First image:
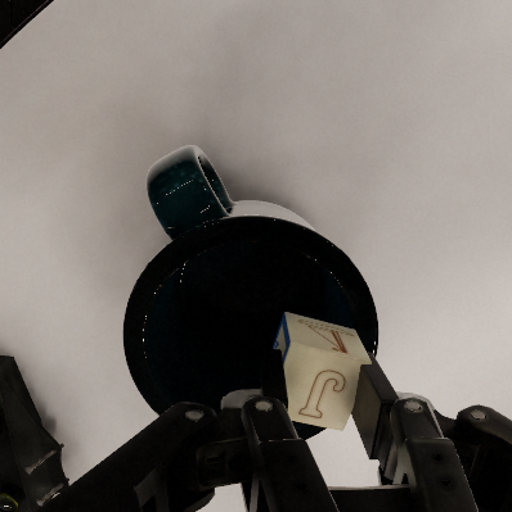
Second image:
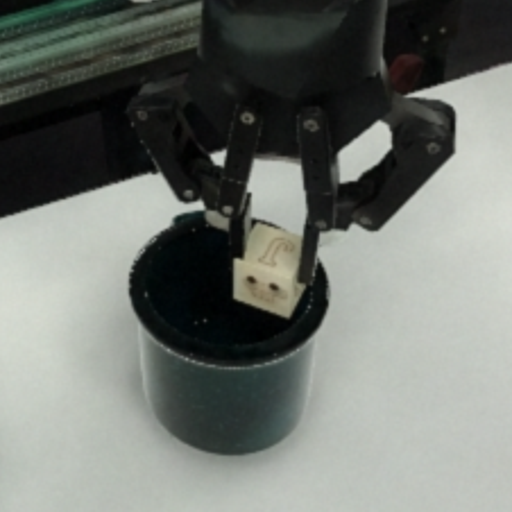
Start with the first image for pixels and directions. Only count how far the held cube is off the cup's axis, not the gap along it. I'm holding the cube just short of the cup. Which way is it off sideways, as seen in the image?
Right.

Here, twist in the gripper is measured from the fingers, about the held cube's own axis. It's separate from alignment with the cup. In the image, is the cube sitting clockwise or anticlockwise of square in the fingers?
clockwise

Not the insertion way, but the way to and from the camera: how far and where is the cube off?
6.1 mm too far from the camera
